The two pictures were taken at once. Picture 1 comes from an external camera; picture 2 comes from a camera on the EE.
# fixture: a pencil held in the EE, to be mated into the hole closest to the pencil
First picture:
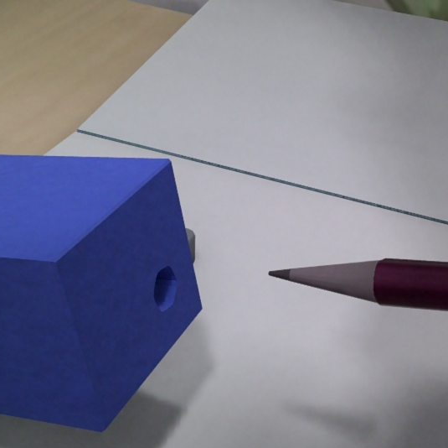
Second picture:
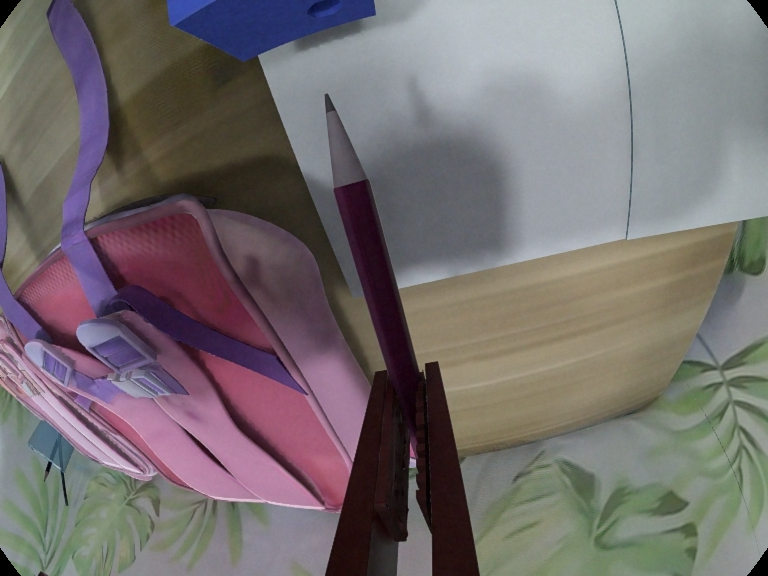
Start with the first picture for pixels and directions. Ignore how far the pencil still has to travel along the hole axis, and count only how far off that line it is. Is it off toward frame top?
Yes
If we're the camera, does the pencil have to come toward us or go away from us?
away from us
